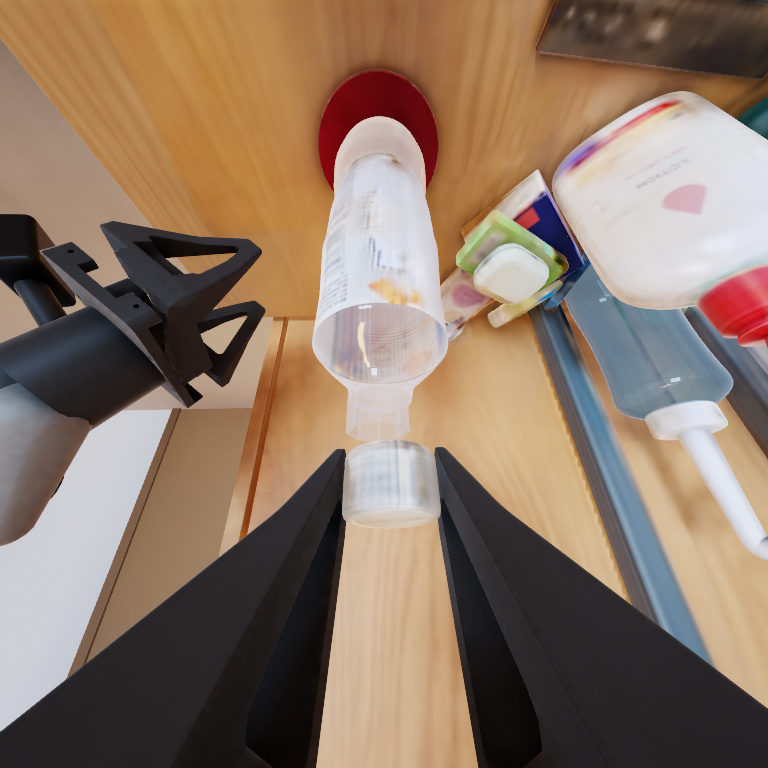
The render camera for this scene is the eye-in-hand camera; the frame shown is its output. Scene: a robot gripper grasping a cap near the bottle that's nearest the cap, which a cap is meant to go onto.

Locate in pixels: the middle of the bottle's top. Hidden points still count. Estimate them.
(377, 432)
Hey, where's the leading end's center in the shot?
(389, 456)
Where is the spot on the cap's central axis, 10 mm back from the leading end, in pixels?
(390, 487)
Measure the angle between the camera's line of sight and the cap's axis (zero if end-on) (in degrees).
67°
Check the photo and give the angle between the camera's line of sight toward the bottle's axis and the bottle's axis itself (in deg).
71°
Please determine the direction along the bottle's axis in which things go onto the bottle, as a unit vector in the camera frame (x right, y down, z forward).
[-0.01, -0.87, 0.48]
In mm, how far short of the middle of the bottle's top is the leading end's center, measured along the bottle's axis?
11.2 mm
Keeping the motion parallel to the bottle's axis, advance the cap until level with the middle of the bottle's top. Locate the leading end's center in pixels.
(389, 424)
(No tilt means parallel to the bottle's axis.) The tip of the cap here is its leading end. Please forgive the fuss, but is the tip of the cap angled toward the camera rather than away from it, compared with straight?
No
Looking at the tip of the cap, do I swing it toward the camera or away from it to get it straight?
Toward
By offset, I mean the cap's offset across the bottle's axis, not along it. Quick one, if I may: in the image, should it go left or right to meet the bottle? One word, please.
left
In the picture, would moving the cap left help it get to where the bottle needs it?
Yes
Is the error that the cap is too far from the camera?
No
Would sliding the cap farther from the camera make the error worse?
No
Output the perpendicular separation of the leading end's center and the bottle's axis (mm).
9.8 mm
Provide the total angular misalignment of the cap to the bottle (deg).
8°
